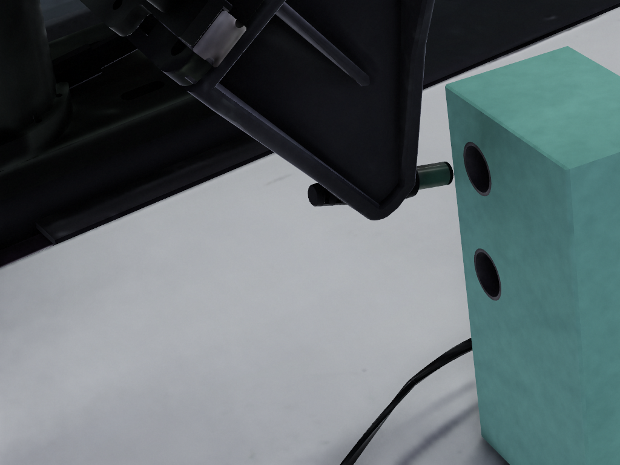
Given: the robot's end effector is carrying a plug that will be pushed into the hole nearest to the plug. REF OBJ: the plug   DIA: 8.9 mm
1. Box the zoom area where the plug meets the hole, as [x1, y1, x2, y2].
[380, 120, 500, 240]
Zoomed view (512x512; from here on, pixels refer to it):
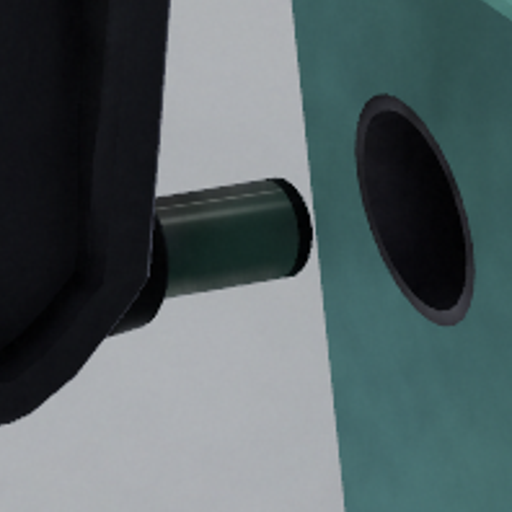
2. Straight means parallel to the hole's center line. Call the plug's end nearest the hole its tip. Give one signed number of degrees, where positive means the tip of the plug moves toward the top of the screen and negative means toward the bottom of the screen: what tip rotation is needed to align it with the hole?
7.5
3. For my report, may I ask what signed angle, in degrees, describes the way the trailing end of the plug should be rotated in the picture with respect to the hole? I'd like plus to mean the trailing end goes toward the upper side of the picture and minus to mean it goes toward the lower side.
-7.5°
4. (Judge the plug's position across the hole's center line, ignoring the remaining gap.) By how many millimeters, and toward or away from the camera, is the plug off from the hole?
3.6 mm away from the camera.
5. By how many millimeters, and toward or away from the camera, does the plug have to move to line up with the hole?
3.6 mm toward the camera.
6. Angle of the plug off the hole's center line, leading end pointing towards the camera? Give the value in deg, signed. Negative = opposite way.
-10.3
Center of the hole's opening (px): (414, 210)
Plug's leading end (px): (288, 226)
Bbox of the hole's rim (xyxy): [363, 109, 466, 310]
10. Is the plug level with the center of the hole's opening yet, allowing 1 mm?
No
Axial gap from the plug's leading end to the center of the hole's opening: 5.8 mm
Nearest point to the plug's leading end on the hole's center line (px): (320, 241)
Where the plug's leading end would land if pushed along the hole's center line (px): (381, 195)
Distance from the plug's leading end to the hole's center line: 3.9 mm
